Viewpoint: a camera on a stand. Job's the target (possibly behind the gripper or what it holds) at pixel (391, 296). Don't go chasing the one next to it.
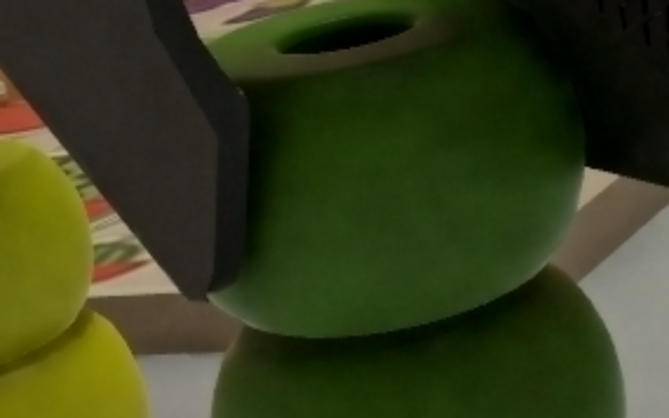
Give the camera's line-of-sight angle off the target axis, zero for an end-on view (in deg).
73°
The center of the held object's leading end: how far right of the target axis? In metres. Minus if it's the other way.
0.0006
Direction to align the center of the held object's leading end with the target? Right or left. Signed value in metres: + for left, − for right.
0.0006
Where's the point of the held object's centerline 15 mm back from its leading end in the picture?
(355, 82)
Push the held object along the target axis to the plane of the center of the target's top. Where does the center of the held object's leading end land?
(401, 302)
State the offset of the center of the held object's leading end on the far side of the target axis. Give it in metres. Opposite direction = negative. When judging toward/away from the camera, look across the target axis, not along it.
-0.0020
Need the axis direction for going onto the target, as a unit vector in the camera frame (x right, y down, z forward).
[0.21, 0.95, 0.22]
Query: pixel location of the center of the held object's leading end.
(395, 278)
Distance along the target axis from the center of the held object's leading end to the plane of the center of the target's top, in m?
0.0019 m
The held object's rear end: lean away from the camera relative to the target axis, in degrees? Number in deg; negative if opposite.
-2
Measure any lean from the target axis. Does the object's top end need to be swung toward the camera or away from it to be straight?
The top end needs to be swung away from the camera.
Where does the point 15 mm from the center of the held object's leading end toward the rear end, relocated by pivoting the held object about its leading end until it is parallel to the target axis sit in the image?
(349, 82)
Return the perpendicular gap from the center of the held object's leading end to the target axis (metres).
0.0021 m
